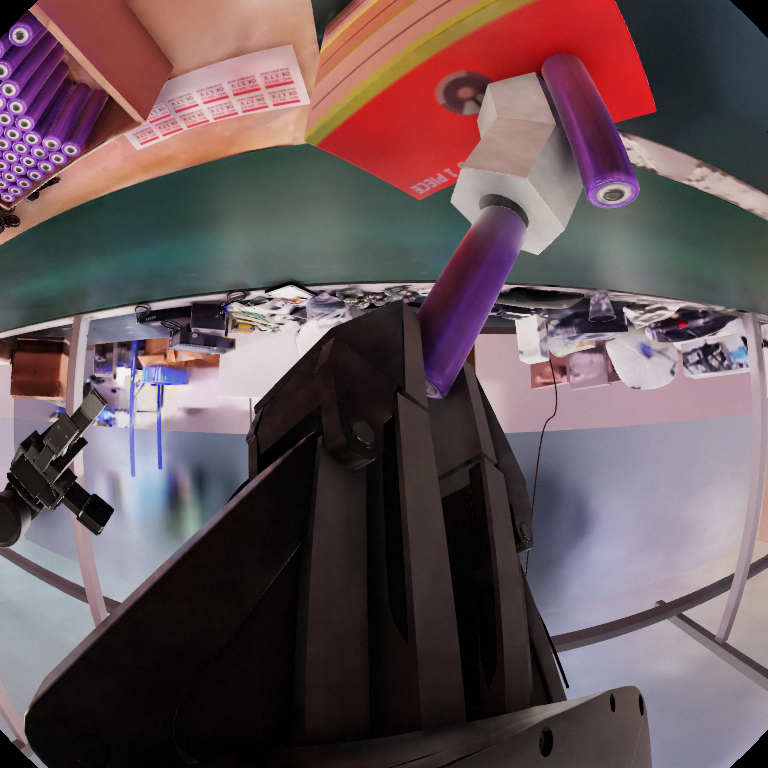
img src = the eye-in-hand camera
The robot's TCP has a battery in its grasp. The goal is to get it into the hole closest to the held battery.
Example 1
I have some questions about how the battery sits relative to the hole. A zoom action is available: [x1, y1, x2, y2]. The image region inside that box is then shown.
[330, 130, 610, 410]
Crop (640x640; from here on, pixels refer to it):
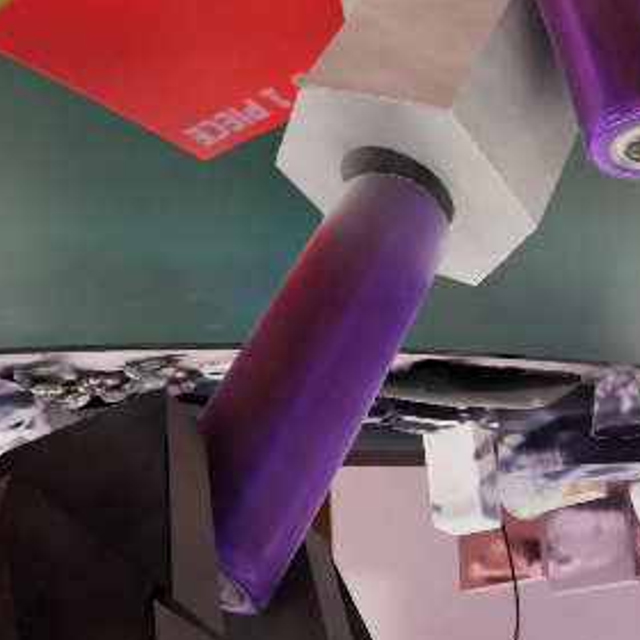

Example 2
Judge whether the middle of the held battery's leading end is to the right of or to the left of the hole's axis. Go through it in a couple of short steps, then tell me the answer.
Leading end at [395, 217], hole at [396, 191]
Gap along the axis ≈ 5.7 mm
Pushed straight in, it lands at [409, 191]
Its miss has a component of 11.6 px to the right
Scale that way ≈ 6.56 px/mm
Offset = 11.6 / 6.56 = 1.8 mm
Answer: right

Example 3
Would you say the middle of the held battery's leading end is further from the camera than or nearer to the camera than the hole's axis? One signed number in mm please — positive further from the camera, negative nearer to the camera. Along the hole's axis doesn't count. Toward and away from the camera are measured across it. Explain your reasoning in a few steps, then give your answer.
Leading end at [395, 217], hole at [396, 191]
Gap along the axis ≈ 5.7 mm
Pushed straight in, it lands at [409, 191]
Its miss has a component of 6.6 px nearer to the camera
Scale that way ≈ 3.62 px/mm
Offset = 6.6 / 3.62 = 1.8 mm
Answer: -1.8

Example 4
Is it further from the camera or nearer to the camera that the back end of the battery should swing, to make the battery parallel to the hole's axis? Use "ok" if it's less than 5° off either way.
further
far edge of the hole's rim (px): [380, 220]
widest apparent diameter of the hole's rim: 127 px
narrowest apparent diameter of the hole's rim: 69 px
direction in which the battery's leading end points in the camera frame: [0.50, -0.83, 0.24]
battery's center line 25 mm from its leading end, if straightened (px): [321, 344]
